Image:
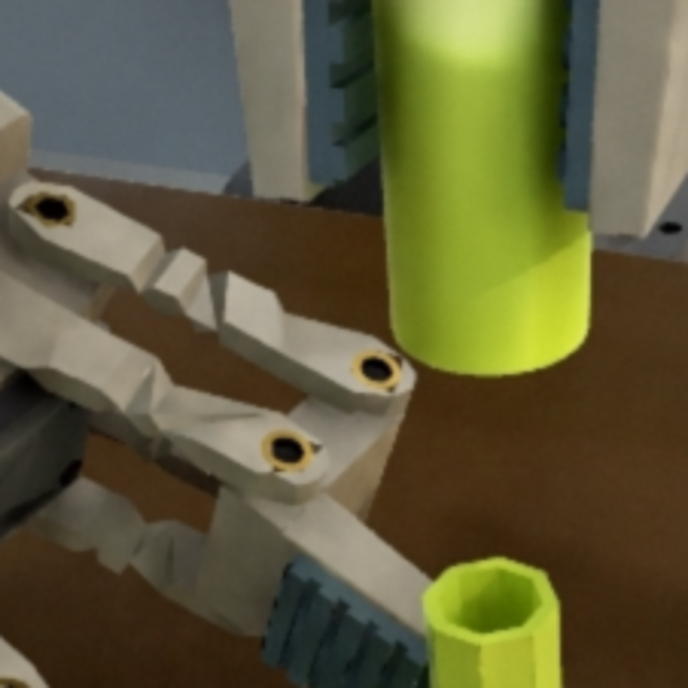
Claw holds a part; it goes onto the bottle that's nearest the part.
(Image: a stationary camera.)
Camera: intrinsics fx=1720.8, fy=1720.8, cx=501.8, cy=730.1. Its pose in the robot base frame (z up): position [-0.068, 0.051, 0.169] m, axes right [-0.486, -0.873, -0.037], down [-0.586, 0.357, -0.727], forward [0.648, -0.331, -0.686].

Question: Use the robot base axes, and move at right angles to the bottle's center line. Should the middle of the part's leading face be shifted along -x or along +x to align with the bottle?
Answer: -x
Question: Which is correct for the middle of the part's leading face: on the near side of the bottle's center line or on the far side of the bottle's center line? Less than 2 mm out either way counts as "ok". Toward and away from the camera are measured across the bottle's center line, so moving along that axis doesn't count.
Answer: far side
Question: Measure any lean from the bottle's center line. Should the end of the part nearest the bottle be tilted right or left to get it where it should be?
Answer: right
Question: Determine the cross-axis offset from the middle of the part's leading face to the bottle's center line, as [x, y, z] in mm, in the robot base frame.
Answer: [-2.9, 2.9, 0.0]
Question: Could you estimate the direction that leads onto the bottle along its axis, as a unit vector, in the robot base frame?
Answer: [0.00, 0.00, -1.00]
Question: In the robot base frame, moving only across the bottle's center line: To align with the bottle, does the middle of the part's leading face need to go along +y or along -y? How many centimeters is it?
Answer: +y, 0.29 cm
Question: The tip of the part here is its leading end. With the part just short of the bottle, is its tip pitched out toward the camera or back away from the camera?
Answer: Out toward the camera
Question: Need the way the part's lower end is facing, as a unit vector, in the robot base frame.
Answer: [-0.04, 0.06, -1.00]
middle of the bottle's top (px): (489, 599)
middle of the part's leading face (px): (490, 332)
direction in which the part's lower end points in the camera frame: [0.01, 0.77, 0.64]
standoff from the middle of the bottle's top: 2.59 cm
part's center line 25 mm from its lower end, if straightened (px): (476, 38)
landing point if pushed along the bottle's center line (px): (501, 572)
